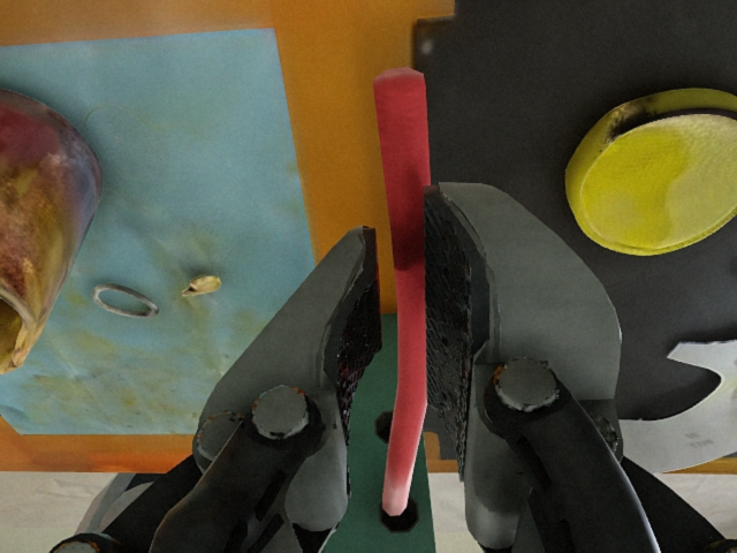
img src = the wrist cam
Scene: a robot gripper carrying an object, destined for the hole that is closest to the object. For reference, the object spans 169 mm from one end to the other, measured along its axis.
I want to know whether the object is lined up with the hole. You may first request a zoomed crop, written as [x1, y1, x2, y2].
[320, 433, 440, 553]
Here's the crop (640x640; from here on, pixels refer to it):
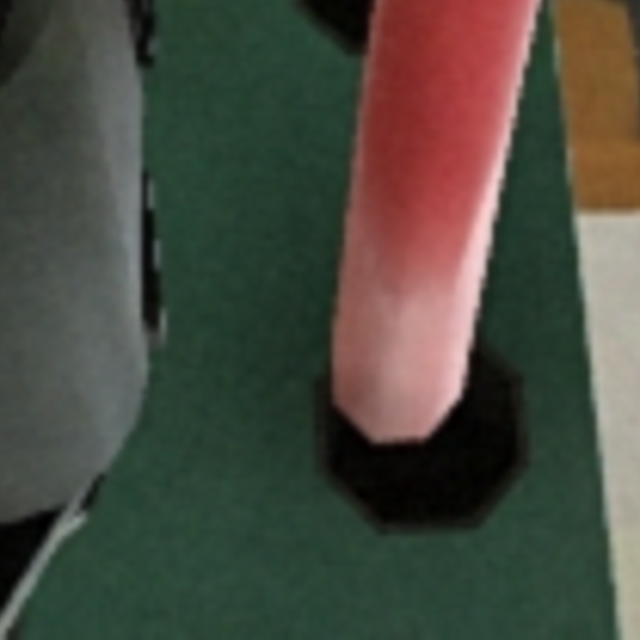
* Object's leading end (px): (396, 374)
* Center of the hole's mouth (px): (420, 424)
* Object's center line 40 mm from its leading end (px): (396, 97)
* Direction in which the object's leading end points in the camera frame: [0.03, 0.67, 0.74]
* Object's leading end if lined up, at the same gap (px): (419, 377)
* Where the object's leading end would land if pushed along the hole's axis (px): (397, 420)
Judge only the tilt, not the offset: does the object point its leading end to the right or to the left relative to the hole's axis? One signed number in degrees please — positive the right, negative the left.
-0.9
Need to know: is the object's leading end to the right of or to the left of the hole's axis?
Left
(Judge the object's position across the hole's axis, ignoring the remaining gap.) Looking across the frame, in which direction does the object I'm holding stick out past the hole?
To the left.
